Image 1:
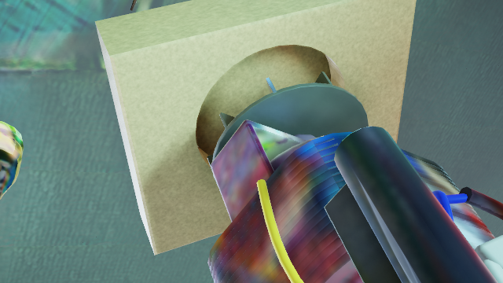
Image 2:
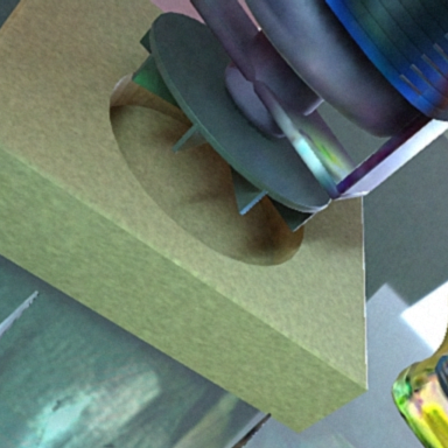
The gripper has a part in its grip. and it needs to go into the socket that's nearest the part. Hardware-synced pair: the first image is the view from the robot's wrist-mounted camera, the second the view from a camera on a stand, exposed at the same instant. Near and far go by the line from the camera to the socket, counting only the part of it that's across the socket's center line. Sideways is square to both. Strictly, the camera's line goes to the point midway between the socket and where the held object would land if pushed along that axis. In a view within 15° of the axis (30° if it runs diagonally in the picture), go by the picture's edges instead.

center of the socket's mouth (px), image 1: (273, 117)
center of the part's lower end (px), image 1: (284, 135)
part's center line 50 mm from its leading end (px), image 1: (332, 228)
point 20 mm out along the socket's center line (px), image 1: (293, 146)
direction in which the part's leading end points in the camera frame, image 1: [-0.30, -0.66, 0.68]
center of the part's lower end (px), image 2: (224, 134)
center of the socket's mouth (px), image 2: (214, 165)
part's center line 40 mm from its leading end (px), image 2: (336, 21)
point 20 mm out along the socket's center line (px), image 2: (260, 114)
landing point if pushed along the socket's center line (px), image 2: (210, 150)
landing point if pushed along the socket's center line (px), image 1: (278, 126)

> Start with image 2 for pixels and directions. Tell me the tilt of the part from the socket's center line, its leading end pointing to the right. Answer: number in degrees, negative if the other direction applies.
-2.6

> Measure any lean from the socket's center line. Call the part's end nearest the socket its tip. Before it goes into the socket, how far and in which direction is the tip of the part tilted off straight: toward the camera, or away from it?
6.1° toward the camera

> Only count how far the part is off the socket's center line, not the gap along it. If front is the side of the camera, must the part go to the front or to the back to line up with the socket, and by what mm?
To the front, 4.6 mm.

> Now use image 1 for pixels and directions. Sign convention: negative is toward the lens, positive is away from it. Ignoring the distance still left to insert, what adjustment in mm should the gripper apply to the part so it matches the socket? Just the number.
-5.7
